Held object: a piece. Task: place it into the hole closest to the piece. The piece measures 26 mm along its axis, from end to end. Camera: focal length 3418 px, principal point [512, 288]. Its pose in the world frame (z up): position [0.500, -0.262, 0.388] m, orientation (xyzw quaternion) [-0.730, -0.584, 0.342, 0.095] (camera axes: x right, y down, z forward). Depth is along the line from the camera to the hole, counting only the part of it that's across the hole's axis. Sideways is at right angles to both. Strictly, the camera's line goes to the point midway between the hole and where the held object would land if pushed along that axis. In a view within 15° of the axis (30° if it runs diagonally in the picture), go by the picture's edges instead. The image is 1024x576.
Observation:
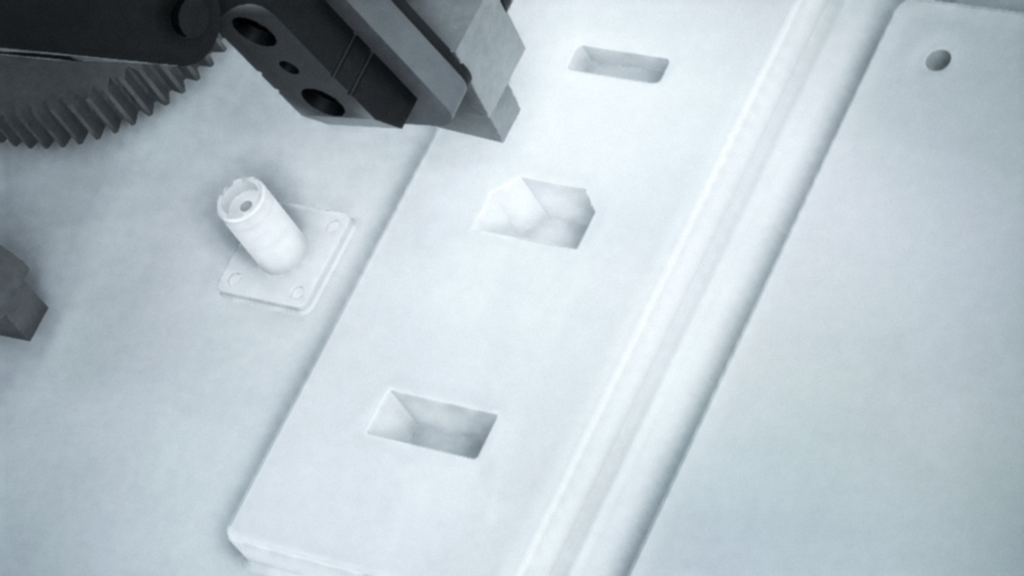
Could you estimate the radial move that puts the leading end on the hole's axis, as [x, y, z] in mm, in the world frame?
[1.5, 0.8, 0.0]
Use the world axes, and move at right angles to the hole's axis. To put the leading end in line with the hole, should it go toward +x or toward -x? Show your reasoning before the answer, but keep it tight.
Move to the right ≈ 0.2 mm, along [-0.37, 0.93, 0.00]
Move further from the camera ≈ -1.7 mm, along [-0.93, -0.37, 0.00]
x: 0.2 × -0.37 + -1.7 × -0.93 = 1.5 mm
Answer: +x
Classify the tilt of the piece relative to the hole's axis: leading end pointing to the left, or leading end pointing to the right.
left
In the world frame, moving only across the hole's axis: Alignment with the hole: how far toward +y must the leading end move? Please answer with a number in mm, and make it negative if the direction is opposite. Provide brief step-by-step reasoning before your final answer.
Move to the right ≈ 0.2 mm, along [-0.37, 0.93, 0.00]
Move further from the camera ≈ -1.7 mm, along [-0.93, -0.37, 0.00]
y: 0.2 × 0.93 + -1.7 × -0.37 = 0.8 mm
Answer: 0.8
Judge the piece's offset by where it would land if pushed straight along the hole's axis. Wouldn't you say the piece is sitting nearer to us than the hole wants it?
No
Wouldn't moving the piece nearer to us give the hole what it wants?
Yes
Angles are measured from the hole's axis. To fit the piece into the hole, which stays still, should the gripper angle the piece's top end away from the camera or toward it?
Angle the top end 5 degrees away from the camera.
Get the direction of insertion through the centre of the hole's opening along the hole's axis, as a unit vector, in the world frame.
[0.00, 0.00, -1.00]
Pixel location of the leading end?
[465, 108]
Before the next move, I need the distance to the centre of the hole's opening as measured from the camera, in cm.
50.4 cm
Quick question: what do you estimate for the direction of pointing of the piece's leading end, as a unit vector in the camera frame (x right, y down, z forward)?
[0.29, 0.52, 0.80]
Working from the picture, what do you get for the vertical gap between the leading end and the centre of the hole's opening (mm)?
24.7
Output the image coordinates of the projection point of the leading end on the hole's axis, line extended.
[471, 114]
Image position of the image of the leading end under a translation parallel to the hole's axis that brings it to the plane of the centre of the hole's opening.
[531, 204]
